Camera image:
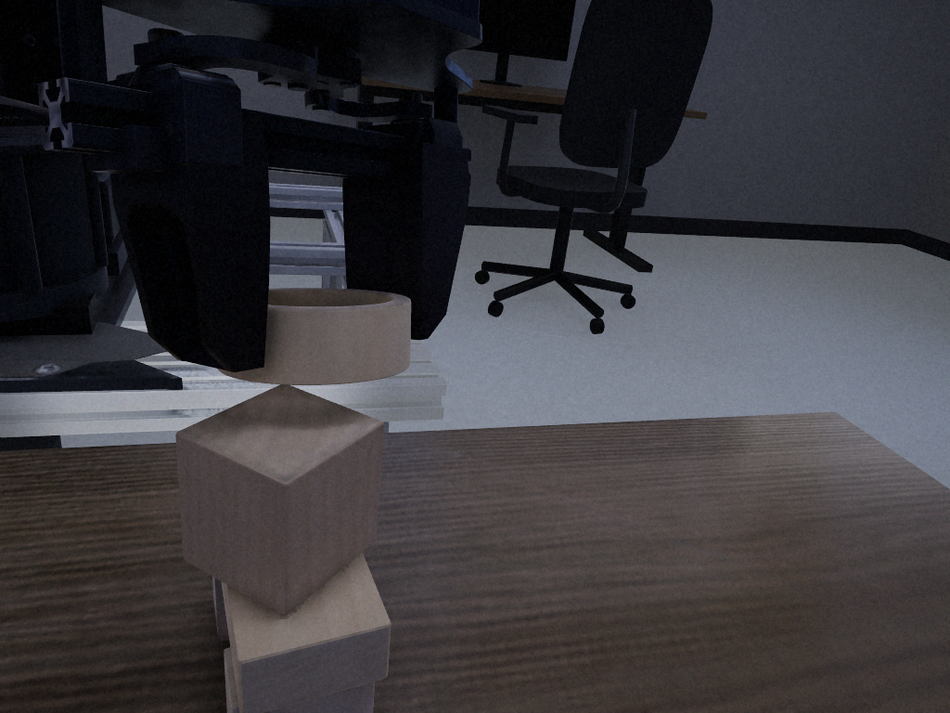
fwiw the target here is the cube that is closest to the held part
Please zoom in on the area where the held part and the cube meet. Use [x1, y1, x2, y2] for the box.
[80, 170, 560, 650]
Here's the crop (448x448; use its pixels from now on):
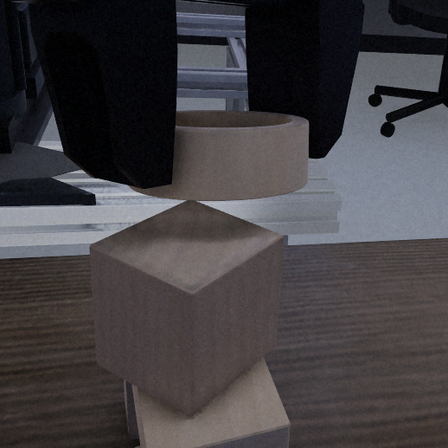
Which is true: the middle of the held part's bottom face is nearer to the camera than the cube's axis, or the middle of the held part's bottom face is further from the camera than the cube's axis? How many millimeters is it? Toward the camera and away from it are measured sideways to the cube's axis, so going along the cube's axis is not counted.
Further, 18 mm
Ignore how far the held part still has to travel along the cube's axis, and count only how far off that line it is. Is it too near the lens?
No
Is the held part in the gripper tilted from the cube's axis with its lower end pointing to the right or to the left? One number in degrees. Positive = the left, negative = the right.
-1
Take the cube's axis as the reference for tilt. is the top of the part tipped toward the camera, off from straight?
no
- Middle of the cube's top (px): (191, 238)
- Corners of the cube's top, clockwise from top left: (87, 242), (191, 195), (286, 235), (191, 294)
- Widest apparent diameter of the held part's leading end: 180 px
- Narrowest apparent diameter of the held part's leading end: 36 px
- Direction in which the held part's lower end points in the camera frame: [-0.03, 0.98, 0.19]
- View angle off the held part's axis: 78 deg
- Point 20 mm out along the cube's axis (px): (191, 153)
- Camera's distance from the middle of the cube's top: 14.6 cm
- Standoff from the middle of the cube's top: 5 mm
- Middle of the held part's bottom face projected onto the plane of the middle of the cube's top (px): (220, 200)
